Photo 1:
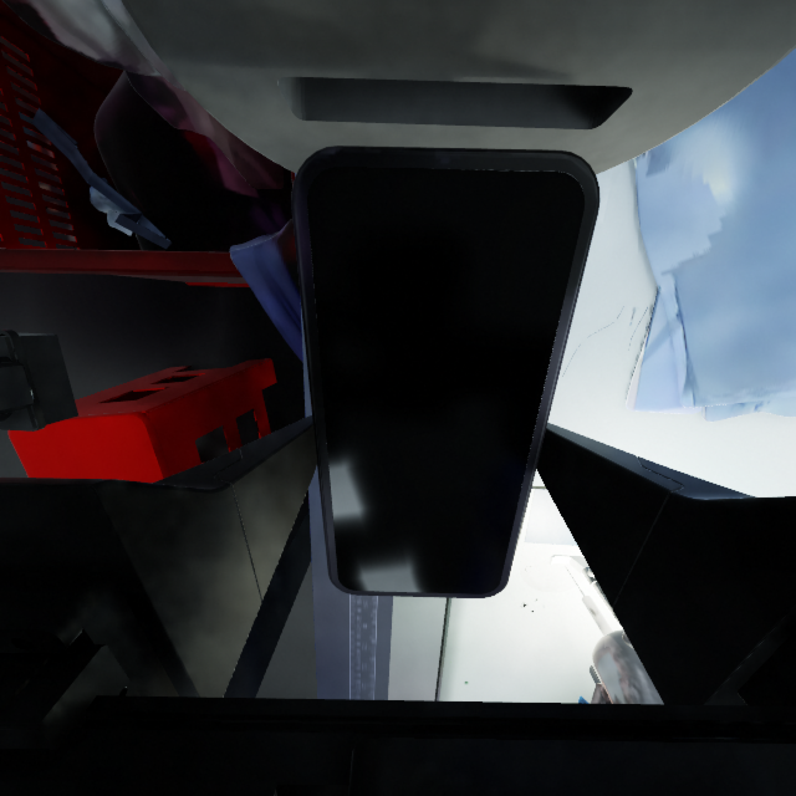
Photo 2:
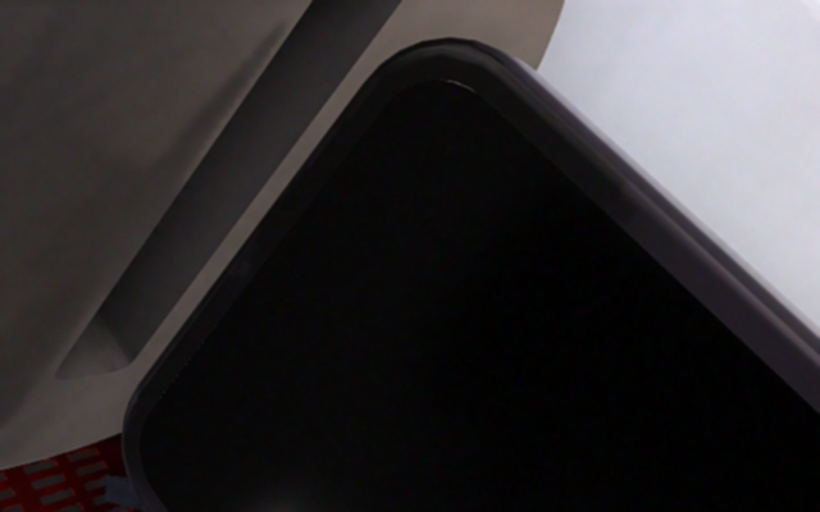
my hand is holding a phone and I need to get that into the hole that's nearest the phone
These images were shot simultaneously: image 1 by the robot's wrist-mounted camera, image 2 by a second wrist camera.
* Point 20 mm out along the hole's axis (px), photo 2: (306, 289)
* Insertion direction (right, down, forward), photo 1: [0.04, -0.96, -0.26]
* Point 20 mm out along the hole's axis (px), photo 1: (443, 196)
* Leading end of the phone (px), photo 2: (260, 243)
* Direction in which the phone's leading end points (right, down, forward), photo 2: [-0.67, -0.70, 0.26]
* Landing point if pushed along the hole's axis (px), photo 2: (216, 185)
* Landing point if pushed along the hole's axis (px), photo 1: (450, 100)
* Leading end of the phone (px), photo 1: (446, 154)
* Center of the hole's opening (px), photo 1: (449, 105)
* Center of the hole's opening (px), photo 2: (226, 185)
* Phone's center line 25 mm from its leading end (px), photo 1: (439, 262)
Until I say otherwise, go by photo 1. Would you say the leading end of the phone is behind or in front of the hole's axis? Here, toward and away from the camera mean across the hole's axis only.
In front
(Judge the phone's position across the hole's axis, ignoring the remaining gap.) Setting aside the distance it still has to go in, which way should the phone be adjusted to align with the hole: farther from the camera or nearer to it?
Farther
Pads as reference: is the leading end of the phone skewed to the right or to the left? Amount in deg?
0 degrees
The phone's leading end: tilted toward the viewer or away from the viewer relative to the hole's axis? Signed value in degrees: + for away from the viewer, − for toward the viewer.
-6
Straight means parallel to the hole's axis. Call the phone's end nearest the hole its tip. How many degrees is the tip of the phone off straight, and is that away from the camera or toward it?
6°, toward the camera
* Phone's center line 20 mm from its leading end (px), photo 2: (357, 352)
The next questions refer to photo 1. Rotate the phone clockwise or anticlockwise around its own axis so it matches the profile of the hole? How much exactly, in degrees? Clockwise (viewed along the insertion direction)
1 degree anticlockwise
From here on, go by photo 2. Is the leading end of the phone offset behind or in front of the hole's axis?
In front
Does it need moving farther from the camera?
Yes.
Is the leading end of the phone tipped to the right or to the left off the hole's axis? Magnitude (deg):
4 degrees left
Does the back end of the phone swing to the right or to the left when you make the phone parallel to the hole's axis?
Left
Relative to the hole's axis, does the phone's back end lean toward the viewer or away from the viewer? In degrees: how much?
5 degrees away
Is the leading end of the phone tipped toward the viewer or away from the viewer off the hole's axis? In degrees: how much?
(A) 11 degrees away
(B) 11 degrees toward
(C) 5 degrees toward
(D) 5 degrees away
C
